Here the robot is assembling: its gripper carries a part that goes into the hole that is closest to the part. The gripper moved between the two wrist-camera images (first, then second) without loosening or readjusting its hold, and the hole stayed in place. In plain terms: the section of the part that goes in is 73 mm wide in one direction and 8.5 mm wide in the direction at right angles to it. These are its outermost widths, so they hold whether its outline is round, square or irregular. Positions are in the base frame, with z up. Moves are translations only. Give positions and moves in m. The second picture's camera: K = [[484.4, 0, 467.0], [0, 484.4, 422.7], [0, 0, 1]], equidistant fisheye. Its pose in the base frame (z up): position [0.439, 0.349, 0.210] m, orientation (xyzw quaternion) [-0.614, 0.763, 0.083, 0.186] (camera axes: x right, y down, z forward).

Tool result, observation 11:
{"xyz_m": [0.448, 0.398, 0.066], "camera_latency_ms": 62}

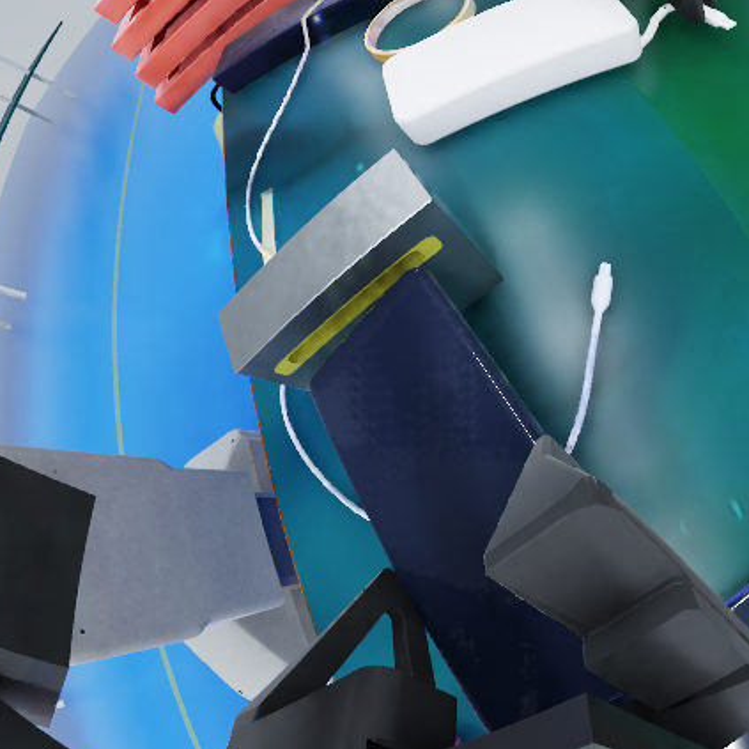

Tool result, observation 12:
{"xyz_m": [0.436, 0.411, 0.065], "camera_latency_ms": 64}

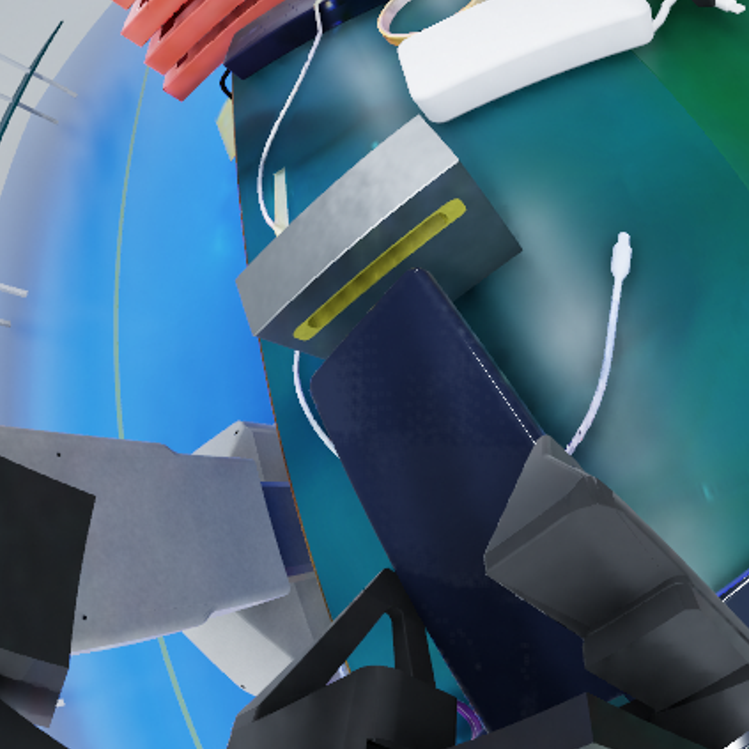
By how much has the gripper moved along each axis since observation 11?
[-0.012, 0.013, -0.001]
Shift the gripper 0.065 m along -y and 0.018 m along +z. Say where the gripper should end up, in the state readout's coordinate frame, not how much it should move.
[0.436, 0.346, 0.083]
